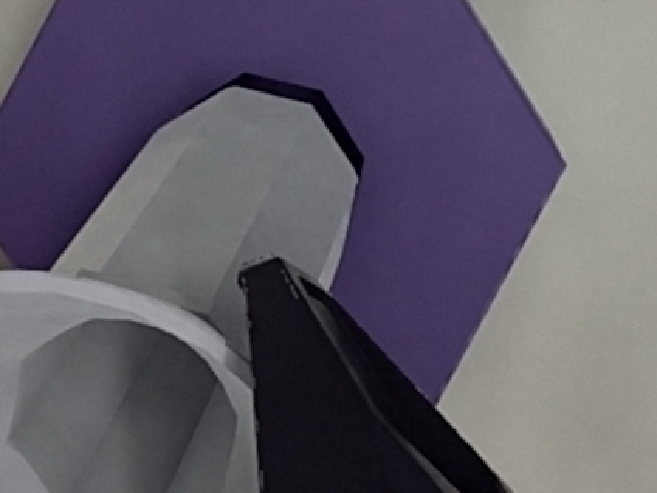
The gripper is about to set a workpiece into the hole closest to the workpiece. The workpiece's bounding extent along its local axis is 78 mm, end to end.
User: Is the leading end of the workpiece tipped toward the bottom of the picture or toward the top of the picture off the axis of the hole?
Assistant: Up
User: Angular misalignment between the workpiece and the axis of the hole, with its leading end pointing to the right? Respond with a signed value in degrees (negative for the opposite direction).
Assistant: 5
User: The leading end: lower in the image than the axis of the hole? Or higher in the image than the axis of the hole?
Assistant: Higher
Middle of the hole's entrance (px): [261, 174]
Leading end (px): [256, 180]
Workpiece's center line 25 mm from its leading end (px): [208, 268]
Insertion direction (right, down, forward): [0.02, -0.05, 1.00]
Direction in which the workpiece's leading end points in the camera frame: [0.11, -0.24, 0.96]
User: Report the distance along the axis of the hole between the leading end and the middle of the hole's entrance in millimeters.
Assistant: Hard to tell from nearly end-on: roughly 8 to 31 mm. A look from the side would settle it.
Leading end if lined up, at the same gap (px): [245, 197]
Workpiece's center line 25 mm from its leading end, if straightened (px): [230, 219]
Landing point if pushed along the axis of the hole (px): [271, 159]
